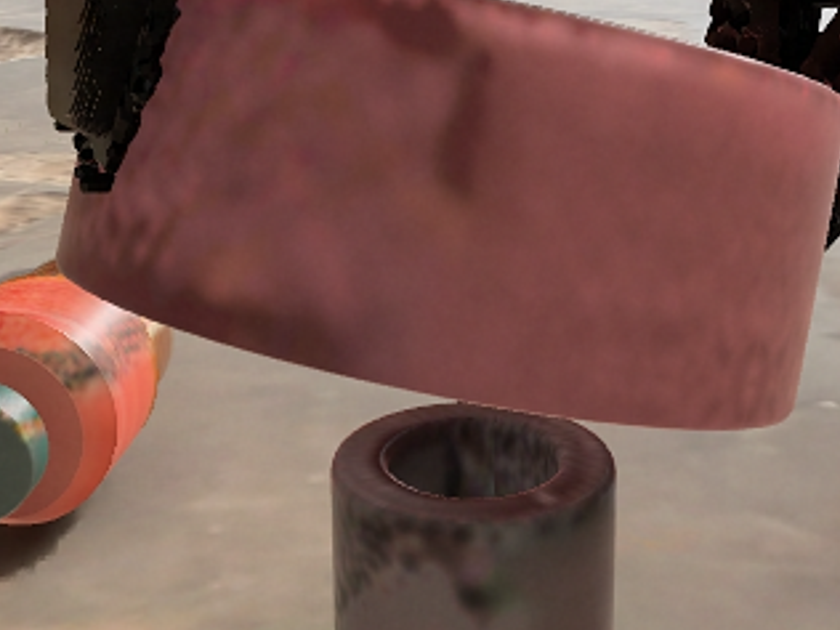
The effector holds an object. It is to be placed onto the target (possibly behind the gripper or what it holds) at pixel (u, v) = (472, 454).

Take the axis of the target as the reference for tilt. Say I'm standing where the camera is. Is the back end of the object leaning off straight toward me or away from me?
Away
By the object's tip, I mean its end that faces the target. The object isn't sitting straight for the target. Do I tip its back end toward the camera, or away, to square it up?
Toward
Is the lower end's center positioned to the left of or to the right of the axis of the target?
left
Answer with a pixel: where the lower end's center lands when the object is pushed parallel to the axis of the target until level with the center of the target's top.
[424, 452]
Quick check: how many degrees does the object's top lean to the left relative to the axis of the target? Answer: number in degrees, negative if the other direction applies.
-12
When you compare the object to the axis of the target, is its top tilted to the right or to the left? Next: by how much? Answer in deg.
12° right
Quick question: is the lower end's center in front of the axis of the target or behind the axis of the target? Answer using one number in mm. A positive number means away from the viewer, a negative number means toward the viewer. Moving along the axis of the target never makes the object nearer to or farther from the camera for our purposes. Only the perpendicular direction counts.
+0.4
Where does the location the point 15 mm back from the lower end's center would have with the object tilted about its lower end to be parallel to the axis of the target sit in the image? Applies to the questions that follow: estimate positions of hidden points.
[421, 177]
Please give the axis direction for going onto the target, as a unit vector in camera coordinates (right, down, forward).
[0.01, 0.99, 0.17]
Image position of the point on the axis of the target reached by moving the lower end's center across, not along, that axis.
[472, 330]
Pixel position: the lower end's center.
[422, 329]
